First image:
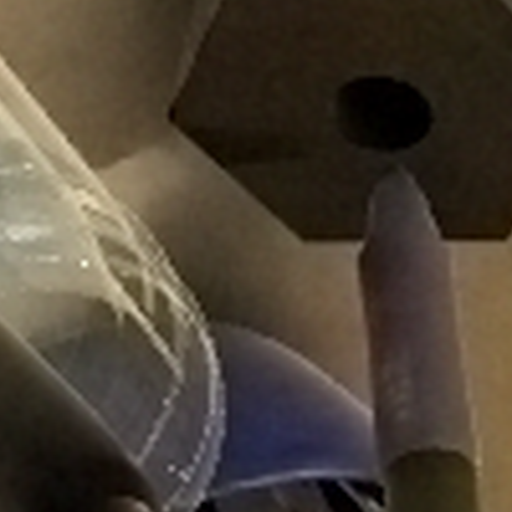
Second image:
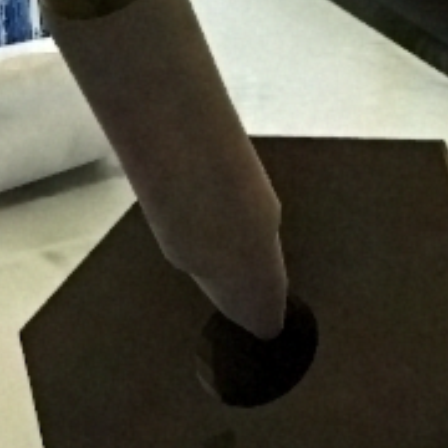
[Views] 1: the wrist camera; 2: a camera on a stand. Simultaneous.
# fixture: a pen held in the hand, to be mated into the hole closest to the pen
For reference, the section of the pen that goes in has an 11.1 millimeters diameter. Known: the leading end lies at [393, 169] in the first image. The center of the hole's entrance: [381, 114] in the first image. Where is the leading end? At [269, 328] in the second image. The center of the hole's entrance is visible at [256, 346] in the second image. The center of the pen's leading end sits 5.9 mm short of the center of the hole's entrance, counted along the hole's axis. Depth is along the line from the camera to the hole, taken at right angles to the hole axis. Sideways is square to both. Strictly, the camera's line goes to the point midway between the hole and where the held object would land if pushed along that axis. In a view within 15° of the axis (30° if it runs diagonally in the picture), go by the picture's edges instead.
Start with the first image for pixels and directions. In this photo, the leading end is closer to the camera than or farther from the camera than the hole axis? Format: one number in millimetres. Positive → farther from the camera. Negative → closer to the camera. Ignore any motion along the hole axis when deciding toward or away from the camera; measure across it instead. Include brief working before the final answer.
The first image: leading end at [393, 169], hole at [381, 114]
The second image: leading end at [269, 328], hole at [256, 346]
Let g be the gap along the axis, d the offset away from the first image's camera, and s the offset to the right in the first image
s ≈ 2.3 mm
In the first image it looks 6.6 mm out along the axis: 0.69 g + 0.73 d - 0.01 s = 6.6
In the second image it looks 0.4 mm out along the axis: 0.58 g - 0.82 d - 0.05 s = 0.4
Solving: g = 5.9 mm, d = 3.5 mm
Final answer: 3.5

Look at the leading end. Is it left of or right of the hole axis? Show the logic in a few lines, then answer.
Leading end at [393, 169], hole at [381, 114]
Gap along the axis ≈ 5.9 mm
Pushed straight in, it lands at [397, 136]
Its miss has a component of 18.6 px right
Scale that way ≈ 8.1 px/mm
Offset = 18.6 / 8.1 = 2.3 mm
Final answer: Right

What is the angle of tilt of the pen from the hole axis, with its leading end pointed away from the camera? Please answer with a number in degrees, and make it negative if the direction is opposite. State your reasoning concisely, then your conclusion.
If it were straight, the pen would be seen about 45° from end-on
It's seen about 43° from end-on
Its back end leans 45 - 43 = 2° closer to the camera, so its leading end points farther from the camera
Final answer: 2

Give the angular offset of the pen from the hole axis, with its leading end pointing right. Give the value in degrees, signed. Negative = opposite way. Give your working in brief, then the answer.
Leading end at [393, 169]
30 mm back along its center line: [415, 350]
If it were straight, that would be at [370, 356]
The difference has a component of 44.0 px right
At about 8.93 px/mm, that's 44.0 / 8.93 = 4.9 mm
Its back end leans asin(4.9 / 30) = 9° that way, so its leading end points left
Final answer: -9
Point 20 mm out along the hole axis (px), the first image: [366, 230]
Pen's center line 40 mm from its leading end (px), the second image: [133, 41]
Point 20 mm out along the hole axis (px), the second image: [169, 249]
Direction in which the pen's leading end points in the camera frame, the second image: [0.28, 0.57, 0.77]
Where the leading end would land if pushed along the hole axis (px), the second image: [292, 355]

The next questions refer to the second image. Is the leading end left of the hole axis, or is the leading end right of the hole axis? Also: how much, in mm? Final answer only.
Right, 2.1 mm

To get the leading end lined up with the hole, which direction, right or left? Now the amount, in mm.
Left, 2.1 mm

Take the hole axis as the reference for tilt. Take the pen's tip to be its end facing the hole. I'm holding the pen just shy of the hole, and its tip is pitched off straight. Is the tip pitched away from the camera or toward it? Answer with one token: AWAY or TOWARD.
TOWARD

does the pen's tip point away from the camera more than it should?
no
